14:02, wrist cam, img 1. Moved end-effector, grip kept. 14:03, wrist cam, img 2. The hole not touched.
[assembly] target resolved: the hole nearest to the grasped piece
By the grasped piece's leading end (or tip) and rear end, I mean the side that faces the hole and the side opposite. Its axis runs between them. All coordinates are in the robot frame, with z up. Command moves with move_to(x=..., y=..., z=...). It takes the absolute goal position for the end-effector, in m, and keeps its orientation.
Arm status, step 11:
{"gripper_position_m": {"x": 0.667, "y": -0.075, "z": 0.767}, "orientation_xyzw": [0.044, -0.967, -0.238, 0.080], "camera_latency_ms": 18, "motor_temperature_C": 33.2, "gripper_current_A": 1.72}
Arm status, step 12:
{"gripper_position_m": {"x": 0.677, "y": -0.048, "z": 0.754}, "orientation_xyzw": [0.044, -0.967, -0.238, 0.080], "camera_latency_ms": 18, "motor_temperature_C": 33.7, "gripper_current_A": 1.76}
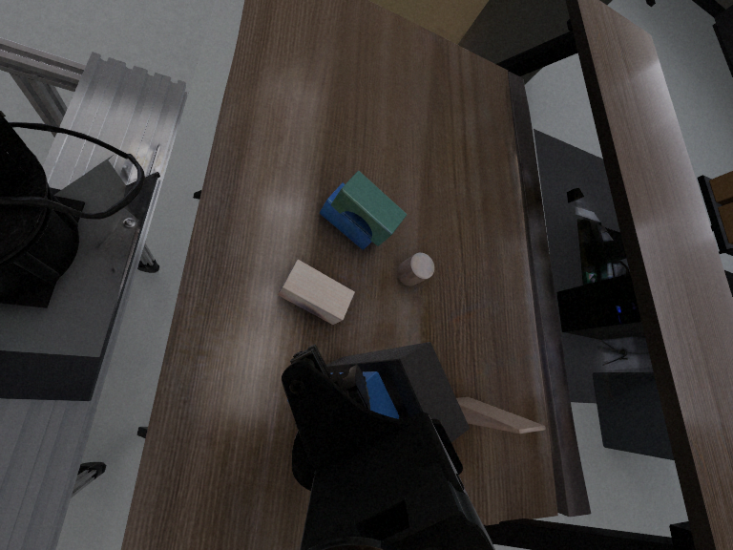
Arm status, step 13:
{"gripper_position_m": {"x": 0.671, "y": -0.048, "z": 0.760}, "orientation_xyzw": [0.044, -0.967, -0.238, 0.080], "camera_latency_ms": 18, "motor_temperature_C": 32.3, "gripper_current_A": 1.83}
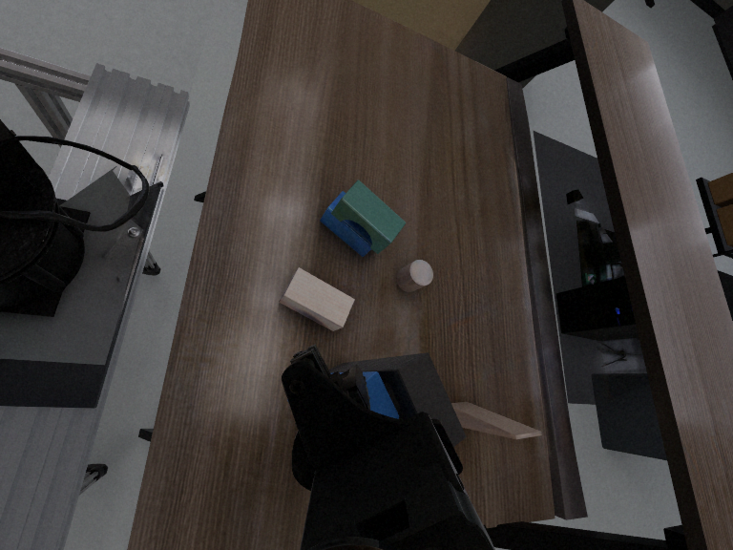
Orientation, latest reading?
[0.044, -0.967, -0.238, 0.080]

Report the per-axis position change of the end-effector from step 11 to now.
{"x": 0.004, "y": 0.027, "z": -0.007}

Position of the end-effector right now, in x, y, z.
{"x": 0.671, "y": -0.048, "z": 0.760}
